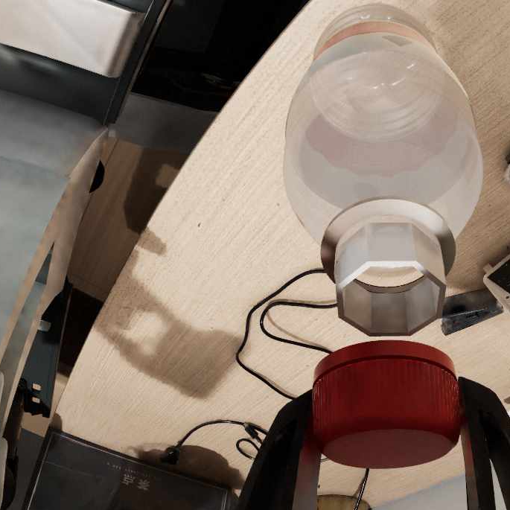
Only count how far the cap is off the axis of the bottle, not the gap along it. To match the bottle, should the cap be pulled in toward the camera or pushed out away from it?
Pulled in
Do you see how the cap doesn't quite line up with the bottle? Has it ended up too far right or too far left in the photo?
It's ended up too far left.
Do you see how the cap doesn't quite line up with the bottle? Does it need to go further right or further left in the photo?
It needs to go further right.
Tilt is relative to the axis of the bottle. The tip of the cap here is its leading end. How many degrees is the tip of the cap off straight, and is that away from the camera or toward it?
8°, toward the camera
